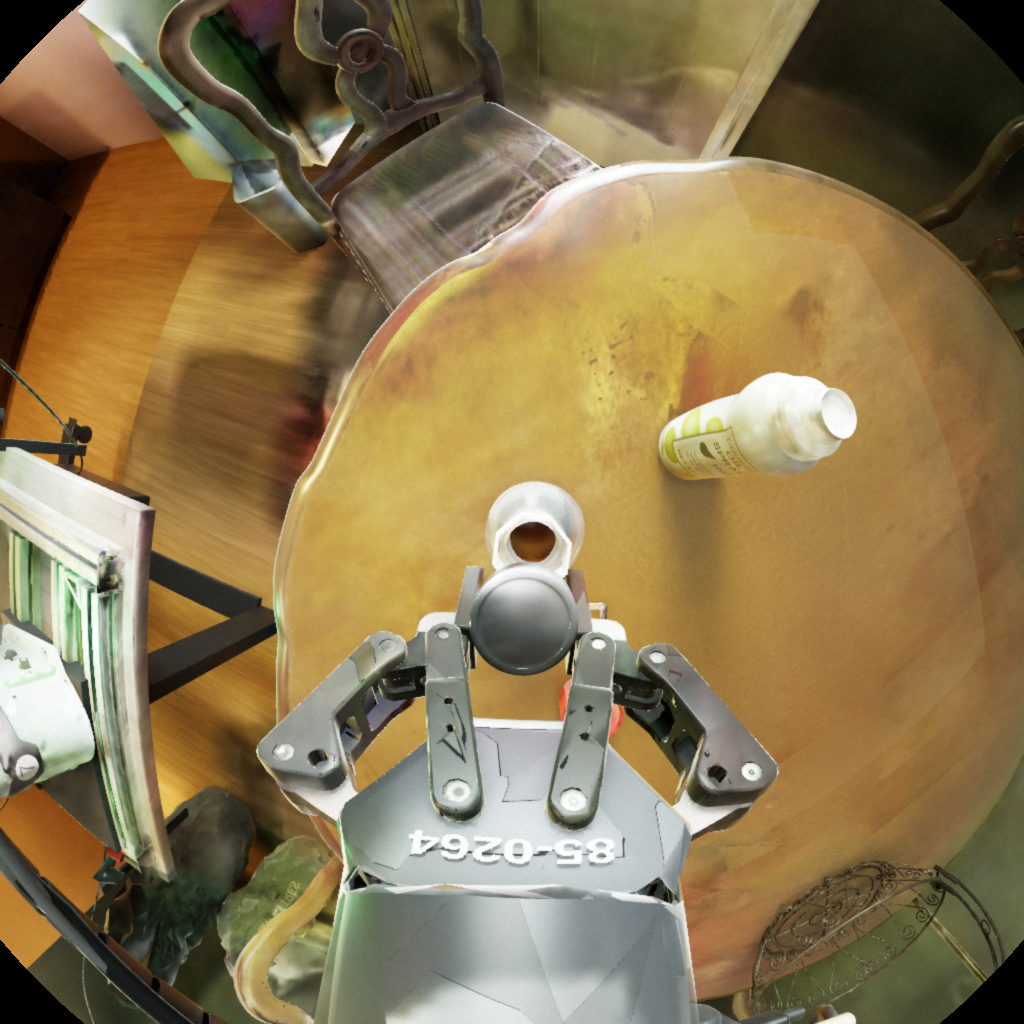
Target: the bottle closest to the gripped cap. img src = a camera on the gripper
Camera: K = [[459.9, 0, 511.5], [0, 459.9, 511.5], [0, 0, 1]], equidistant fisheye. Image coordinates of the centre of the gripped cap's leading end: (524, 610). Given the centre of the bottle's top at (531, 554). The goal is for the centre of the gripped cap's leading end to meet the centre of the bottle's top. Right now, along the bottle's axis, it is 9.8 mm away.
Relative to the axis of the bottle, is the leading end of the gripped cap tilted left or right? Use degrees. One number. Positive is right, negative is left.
0.4
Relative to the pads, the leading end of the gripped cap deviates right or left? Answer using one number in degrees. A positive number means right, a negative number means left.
1.0
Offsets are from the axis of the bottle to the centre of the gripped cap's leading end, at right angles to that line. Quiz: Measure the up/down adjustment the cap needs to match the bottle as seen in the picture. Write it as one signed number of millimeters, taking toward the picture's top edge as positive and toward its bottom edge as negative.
+18.8 mm
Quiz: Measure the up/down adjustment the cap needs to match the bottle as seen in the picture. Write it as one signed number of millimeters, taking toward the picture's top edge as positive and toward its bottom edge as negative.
+18.8 mm
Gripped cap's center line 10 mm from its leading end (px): (524, 618)
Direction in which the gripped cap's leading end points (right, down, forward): [0.05, -0.05, 1.00]
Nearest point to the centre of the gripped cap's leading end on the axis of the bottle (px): (531, 558)
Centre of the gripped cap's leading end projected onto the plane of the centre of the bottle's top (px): (525, 603)
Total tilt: 0.5 deg
